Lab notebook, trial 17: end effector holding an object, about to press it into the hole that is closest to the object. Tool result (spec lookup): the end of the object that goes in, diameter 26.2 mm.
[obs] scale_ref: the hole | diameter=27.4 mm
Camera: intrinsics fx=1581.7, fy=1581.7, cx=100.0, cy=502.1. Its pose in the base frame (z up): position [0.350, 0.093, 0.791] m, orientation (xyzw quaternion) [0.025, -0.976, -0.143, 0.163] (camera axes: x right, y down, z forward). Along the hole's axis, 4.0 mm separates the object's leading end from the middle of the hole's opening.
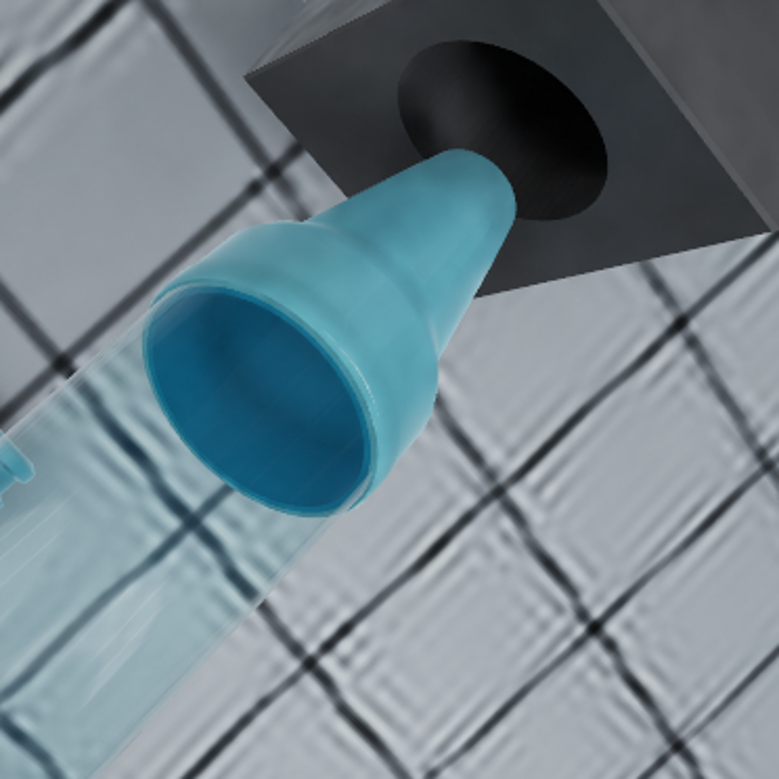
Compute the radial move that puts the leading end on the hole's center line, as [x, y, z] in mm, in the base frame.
[2.3, -4.4, 4.5]
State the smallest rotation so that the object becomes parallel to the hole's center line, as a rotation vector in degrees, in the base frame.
[-8, 2, 12]
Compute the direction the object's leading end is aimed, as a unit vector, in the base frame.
[-0.76, -0.49, -0.43]
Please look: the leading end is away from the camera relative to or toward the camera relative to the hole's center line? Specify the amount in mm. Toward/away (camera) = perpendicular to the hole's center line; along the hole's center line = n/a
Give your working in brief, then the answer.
Leading end at (473, 192), hole at (499, 134)
Gap along the axis ≈ 4.0 mm
Pushed straight in, it lands at (489, 169)
Its miss has a component of 34.2 px away from the camera
Scale that way ≈ 5.26 px/mm
Offset = 34.2 / 5.26 = 6.5 mm
So: away, 6.5 mm
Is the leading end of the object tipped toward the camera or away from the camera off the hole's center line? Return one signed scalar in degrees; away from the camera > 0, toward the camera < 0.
12
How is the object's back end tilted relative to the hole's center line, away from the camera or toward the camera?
toward
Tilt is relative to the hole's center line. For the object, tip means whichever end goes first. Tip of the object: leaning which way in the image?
Right
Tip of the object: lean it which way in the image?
Left
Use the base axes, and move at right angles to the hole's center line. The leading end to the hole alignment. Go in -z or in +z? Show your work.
Move right ≈ -1.6 mm, along [-0.74, 0.47, 0.48]
Move away from the camera ≈ -6.5 mm, along [-0.18, 0.56, -0.81]
z: -1.6 × 0.48 + -6.5 × -0.81 = 4.5 mm
So: +z
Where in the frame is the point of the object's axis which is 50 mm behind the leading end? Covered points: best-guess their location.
(229, 426)
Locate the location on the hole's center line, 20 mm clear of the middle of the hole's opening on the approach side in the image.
(411, 252)
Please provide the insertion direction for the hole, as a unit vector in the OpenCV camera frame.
[0.58, -0.75, 0.32]
